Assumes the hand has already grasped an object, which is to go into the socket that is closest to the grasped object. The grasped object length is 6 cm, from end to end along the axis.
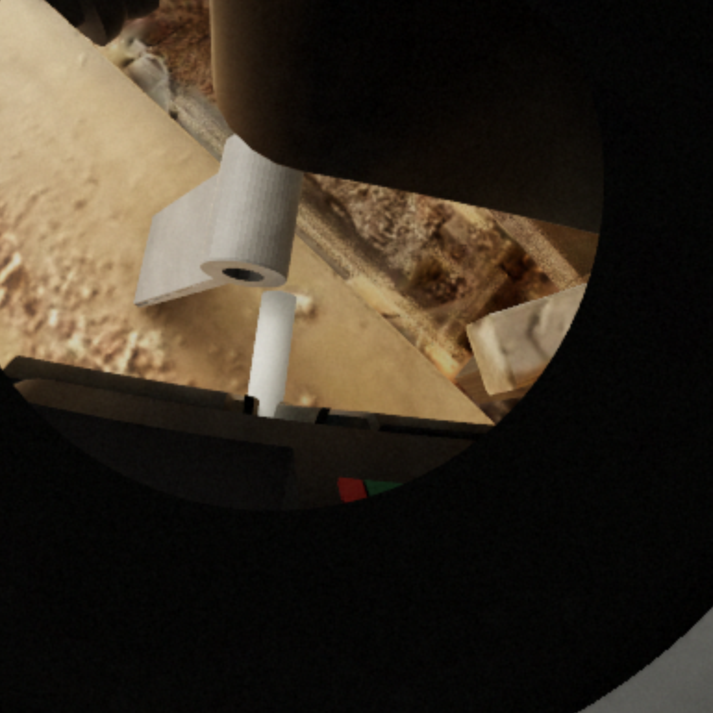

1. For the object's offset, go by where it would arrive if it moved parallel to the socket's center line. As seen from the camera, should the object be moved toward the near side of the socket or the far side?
near
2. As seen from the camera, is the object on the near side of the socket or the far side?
far
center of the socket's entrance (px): x=243, y=274
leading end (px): x=279, y=296
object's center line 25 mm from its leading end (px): x=264, y=407
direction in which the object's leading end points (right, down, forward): [0.12, -0.94, 0.33]
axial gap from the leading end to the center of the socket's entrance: 0.25 cm
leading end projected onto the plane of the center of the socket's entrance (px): x=281, y=285
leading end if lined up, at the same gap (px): x=241, y=285
